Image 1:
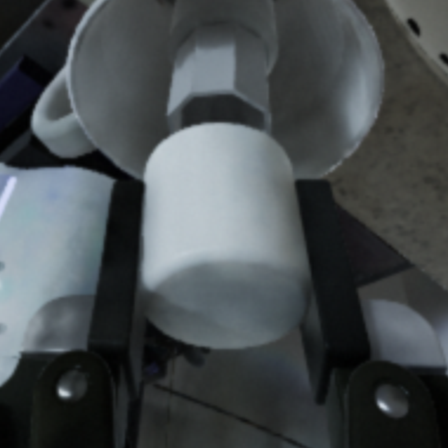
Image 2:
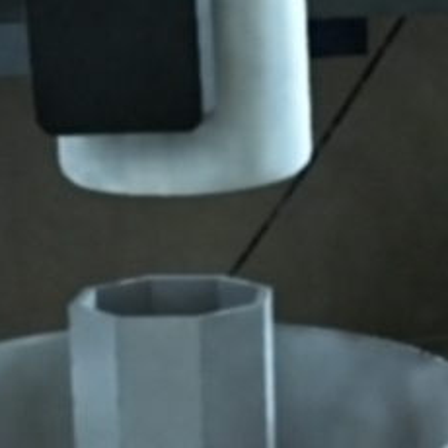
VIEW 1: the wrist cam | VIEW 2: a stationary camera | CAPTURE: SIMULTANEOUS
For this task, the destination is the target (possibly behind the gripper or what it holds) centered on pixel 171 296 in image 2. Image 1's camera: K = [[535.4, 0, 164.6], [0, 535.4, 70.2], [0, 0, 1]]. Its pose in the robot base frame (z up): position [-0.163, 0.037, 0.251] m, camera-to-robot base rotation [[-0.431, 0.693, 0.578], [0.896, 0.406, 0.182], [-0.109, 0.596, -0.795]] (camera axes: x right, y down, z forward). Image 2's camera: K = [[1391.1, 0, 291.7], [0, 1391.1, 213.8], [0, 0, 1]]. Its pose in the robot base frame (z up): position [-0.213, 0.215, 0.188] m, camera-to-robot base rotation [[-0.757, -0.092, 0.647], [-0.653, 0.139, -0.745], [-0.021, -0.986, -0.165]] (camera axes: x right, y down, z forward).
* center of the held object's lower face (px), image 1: (217, 172)
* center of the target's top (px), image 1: (219, 130)
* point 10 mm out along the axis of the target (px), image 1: (218, 157)
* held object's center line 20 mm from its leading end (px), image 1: (221, 243)
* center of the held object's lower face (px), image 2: (186, 170)
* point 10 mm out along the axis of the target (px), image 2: (168, 225)
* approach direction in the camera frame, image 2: [0.02, 0.99, 0.17]
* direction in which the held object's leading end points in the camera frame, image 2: [0.03, 0.97, 0.24]
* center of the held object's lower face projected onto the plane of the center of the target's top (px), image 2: (191, 296)
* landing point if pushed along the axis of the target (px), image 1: (219, 122)
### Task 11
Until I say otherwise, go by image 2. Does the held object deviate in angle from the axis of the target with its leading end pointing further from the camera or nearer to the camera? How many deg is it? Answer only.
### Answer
4 degrees further
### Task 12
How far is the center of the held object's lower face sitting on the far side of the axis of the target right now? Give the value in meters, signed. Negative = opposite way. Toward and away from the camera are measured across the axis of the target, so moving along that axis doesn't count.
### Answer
-0.001
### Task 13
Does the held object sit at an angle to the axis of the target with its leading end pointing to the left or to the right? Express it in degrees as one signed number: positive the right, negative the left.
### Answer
+1
